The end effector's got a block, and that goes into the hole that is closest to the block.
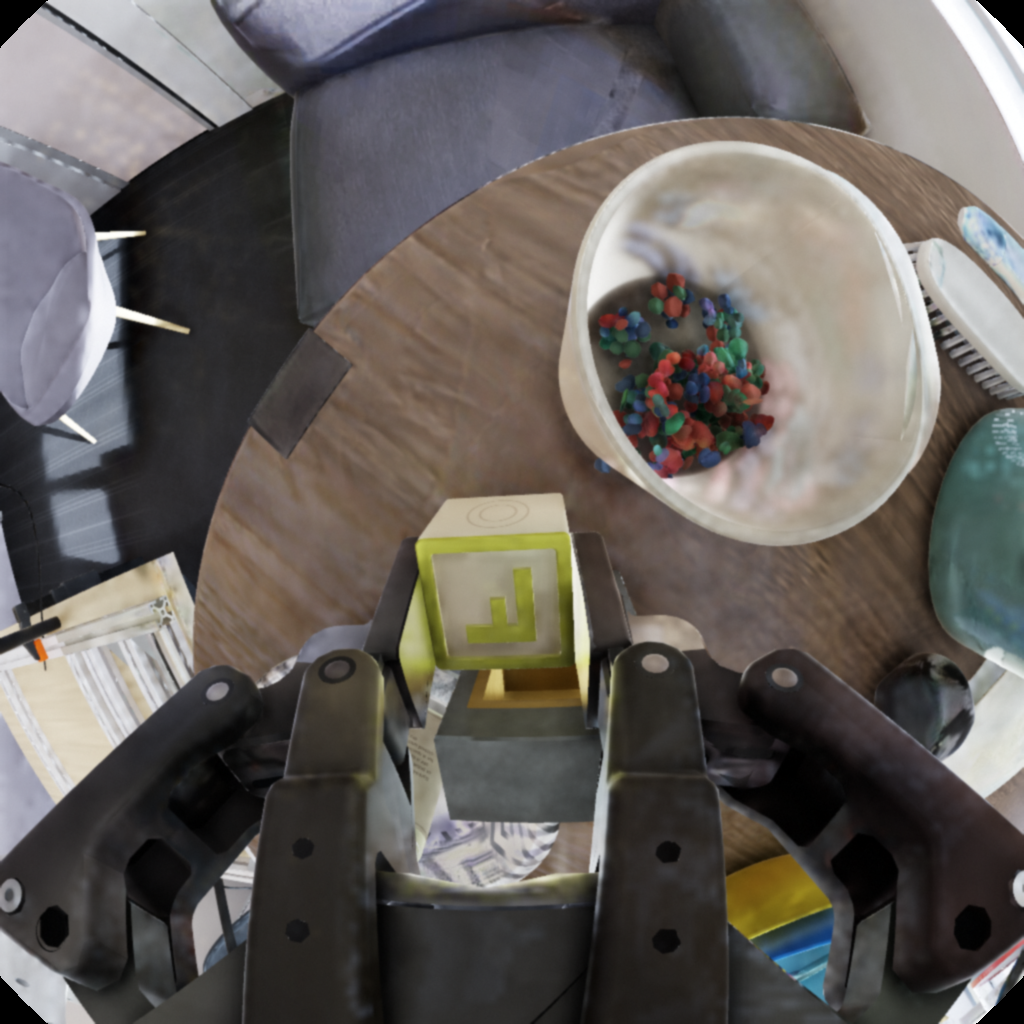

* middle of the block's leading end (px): (509, 631)
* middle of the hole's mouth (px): (551, 664)
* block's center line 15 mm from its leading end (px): (504, 573)
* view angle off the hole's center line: 61 degrees

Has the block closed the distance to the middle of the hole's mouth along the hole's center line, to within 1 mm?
no
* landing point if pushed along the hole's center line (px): (512, 674)

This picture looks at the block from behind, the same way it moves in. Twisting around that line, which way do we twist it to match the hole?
Clockwise.

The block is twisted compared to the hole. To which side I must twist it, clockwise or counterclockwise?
Clockwise

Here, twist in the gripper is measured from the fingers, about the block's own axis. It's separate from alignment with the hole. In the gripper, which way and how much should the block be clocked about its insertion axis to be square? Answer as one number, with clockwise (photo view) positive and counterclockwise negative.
-3°

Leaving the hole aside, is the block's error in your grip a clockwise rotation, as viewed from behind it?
Yes

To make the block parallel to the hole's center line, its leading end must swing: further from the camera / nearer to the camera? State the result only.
nearer

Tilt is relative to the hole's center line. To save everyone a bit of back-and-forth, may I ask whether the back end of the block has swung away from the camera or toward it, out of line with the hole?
Toward

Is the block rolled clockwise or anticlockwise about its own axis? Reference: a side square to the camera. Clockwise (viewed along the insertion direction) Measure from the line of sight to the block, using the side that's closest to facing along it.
clockwise

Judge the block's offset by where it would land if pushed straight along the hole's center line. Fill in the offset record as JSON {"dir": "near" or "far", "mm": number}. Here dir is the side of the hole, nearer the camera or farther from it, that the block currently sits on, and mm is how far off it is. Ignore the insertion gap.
{"dir": "near", "mm": 3}
